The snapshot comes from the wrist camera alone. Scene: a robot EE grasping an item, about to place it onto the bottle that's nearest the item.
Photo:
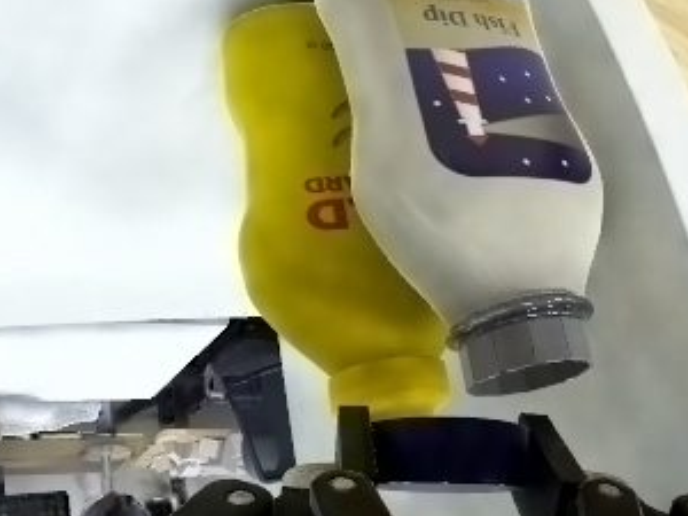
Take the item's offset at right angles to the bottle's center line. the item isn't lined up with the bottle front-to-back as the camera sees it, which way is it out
forward, toward the camera

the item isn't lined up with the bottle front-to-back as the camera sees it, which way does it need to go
back, away from the camera

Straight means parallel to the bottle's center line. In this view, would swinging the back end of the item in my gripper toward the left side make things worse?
Yes

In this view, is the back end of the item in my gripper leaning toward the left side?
Yes

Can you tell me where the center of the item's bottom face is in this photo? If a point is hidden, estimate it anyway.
(445, 429)

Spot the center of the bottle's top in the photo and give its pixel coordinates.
(531, 379)

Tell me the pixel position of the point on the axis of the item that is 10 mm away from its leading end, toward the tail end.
(444, 471)

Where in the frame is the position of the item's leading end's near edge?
(435, 415)

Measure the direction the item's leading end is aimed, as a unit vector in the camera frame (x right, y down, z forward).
[0.04, -0.98, 0.19]

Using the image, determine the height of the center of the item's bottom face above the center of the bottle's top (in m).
0.0099 m

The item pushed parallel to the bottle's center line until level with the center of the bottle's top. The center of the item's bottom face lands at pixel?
(437, 390)
